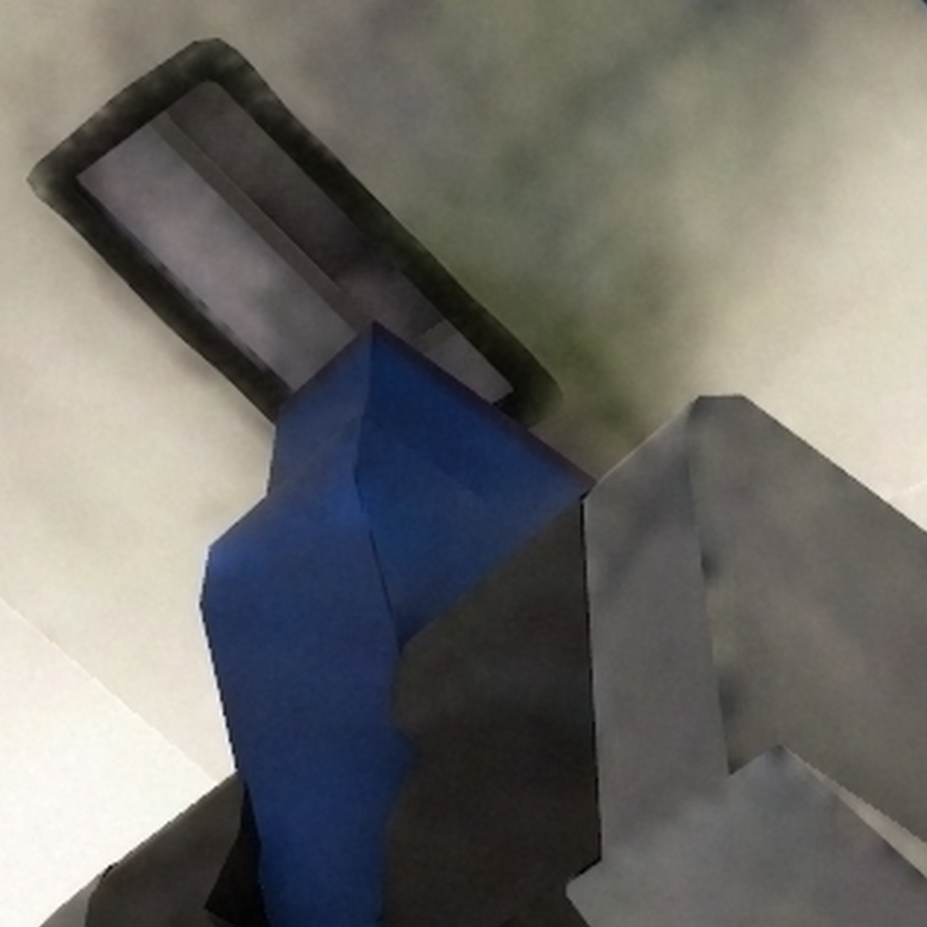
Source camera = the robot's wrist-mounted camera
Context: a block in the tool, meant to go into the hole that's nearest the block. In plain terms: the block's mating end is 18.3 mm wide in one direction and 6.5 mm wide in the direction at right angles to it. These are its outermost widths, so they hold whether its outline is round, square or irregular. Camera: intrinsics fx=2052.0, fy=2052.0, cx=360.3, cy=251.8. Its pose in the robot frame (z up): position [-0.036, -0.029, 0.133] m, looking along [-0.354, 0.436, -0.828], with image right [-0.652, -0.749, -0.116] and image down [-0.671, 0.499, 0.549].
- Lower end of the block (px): (484, 476)
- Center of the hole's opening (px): (298, 291)
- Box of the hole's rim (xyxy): [65, 73, 523, 483]
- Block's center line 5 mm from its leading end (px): (482, 554)
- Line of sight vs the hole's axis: 35.6 deg
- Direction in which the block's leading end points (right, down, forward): [0.06, -0.56, 0.82]
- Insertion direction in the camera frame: [0.12, -0.55, 0.83]

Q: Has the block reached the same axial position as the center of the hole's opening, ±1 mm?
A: No
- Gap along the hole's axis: 3.7 mm
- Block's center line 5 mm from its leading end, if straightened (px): (476, 552)
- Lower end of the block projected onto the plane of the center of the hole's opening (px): (489, 424)

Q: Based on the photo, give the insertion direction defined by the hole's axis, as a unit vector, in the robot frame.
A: [0.00, 0.00, -1.00]

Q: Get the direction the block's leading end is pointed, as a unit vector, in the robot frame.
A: [0.05, 0.03, -1.00]

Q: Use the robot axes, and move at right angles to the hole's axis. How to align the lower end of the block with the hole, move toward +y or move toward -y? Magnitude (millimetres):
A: +y, 2.2 mm

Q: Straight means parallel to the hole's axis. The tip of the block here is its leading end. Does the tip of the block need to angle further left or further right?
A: Further right

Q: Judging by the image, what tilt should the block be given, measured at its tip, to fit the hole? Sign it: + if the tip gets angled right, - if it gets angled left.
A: 3.2°

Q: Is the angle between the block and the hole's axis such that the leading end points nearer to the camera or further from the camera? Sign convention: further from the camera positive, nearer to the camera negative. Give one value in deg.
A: -0.4

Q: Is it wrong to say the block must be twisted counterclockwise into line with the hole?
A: Yes

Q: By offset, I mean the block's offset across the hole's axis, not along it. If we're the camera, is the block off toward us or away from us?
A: away from us

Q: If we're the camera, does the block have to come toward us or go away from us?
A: toward us
